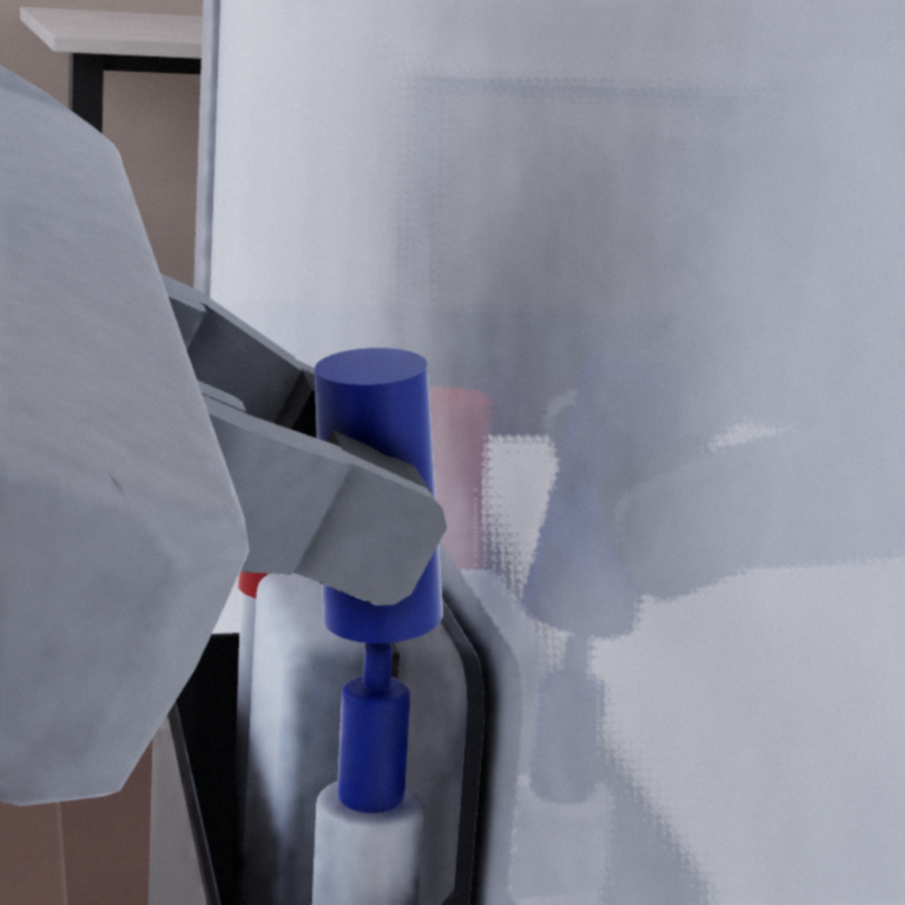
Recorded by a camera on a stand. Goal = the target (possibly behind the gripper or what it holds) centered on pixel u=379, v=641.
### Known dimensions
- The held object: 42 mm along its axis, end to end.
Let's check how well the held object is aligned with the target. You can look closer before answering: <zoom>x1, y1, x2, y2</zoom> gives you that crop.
<zoom>270, 530, 480, 740</zoom>
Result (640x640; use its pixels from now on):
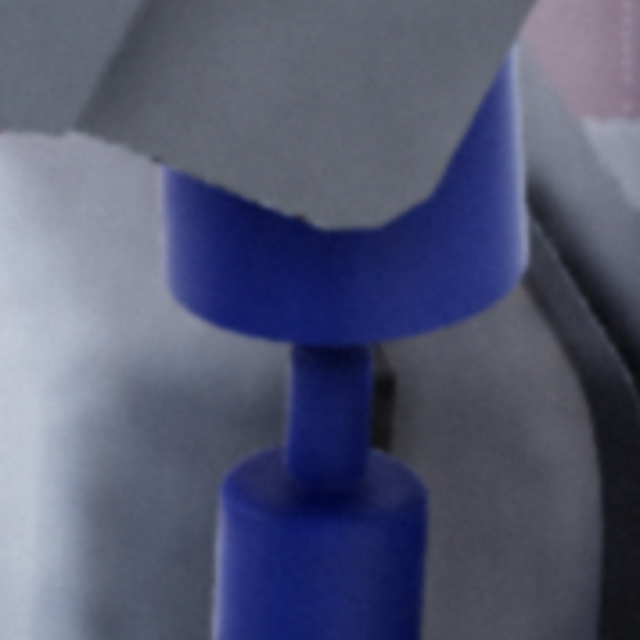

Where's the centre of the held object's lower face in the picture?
[345, 260]

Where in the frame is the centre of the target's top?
[333, 338]

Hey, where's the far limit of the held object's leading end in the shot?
[349, 180]

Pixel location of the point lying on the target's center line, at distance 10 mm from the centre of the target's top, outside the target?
[344, 157]

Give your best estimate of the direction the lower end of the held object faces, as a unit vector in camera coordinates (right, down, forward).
[0.03, 0.93, 0.37]

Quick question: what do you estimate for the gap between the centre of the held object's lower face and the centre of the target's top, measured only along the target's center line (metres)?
0.0042

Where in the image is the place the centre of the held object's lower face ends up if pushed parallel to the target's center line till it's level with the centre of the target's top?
[340, 335]

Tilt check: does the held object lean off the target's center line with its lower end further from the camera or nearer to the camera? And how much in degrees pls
5° further

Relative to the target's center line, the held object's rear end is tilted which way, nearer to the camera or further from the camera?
Nearer

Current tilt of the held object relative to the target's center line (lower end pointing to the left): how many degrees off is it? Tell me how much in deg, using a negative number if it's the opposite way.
-6

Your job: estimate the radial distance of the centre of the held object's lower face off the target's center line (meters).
0.0006
